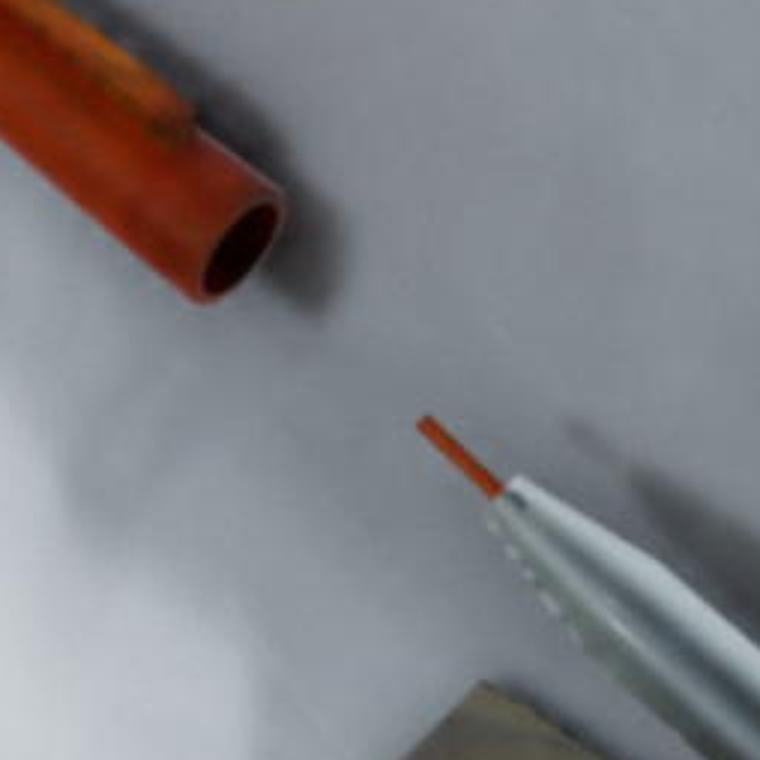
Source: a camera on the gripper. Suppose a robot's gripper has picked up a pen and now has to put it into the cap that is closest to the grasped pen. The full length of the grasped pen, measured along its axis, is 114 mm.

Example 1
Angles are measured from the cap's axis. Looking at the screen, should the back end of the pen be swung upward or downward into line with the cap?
upward
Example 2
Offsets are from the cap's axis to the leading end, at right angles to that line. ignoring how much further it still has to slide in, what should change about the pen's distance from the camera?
make it farther
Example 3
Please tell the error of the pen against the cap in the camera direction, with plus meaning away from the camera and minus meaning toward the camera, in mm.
-7 mm
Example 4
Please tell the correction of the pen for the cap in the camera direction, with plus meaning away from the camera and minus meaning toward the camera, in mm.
+7 mm
